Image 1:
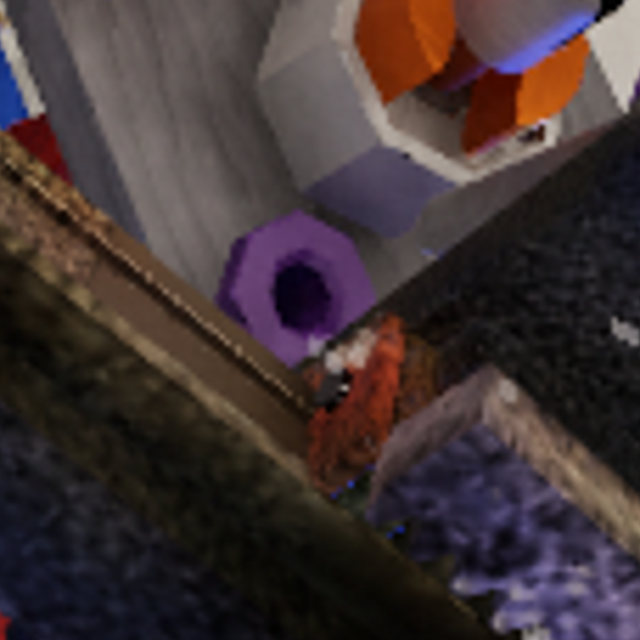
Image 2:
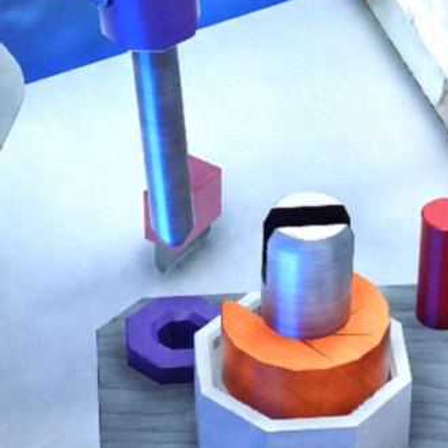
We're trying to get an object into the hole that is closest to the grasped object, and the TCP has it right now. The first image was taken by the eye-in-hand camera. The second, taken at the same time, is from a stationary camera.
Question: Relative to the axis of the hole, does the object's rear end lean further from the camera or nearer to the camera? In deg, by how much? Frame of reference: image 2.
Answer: 1 deg nearer
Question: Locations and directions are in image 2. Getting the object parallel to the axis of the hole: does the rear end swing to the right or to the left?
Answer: Right
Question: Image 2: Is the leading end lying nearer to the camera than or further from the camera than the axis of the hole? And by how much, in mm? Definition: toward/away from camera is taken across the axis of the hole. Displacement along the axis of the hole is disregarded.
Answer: 2.4 mm nearer
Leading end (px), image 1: (426, 235)
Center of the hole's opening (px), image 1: (306, 294)
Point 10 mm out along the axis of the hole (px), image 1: (353, 268)
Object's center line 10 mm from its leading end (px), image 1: (482, 212)
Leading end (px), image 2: (175, 240)
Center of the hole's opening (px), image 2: (180, 329)
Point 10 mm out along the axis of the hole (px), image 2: (179, 283)
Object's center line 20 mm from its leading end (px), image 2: (164, 141)
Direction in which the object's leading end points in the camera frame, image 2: [0.02, 0.79, 0.61]
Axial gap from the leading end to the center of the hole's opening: 21.1 mm
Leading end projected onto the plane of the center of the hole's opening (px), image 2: (177, 339)
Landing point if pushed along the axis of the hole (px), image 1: (324, 291)
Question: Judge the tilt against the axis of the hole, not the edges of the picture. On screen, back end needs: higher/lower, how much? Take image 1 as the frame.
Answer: Higher, 4°
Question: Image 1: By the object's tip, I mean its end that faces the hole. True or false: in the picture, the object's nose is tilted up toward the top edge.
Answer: True
